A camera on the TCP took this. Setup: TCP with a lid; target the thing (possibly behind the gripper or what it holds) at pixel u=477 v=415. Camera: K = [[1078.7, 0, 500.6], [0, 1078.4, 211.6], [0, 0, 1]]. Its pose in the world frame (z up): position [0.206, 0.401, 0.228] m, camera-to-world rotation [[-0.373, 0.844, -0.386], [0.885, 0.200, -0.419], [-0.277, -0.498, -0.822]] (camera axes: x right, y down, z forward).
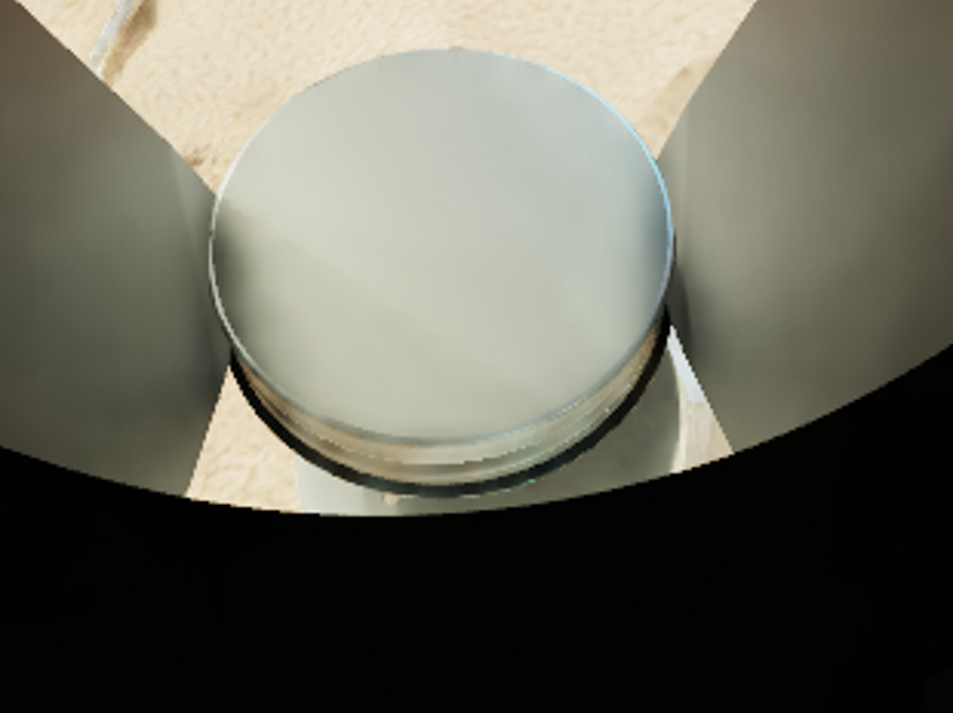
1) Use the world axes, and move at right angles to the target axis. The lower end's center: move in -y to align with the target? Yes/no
no
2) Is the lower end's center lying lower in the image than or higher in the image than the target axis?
higher
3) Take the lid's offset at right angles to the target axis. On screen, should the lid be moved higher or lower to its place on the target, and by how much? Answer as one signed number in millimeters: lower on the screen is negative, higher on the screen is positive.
-11.7 mm
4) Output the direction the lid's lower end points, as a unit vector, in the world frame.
[0.13, -0.23, -0.96]
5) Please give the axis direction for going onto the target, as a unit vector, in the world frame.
[0.00, 0.00, -1.00]
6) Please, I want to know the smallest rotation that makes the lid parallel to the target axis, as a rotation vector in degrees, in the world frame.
[14, 8, 0]
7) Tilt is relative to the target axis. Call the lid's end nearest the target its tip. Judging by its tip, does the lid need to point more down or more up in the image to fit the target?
up
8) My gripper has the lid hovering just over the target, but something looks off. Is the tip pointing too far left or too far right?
Too far left.
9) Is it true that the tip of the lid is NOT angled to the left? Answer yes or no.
no
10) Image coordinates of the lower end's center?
(447, 279)
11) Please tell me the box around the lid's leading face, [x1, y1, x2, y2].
[219, 103, 673, 499]
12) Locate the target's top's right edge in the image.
(681, 393)
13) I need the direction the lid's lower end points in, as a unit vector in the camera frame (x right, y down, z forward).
[0.01, 0.54, 0.84]
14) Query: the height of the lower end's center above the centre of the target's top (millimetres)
6.2
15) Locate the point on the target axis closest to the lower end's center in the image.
(457, 391)
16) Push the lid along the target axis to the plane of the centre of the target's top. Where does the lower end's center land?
(466, 306)
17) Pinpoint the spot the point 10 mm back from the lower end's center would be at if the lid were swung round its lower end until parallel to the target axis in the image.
(411, 229)
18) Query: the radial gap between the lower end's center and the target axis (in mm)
11.8
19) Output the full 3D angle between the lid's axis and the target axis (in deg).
16
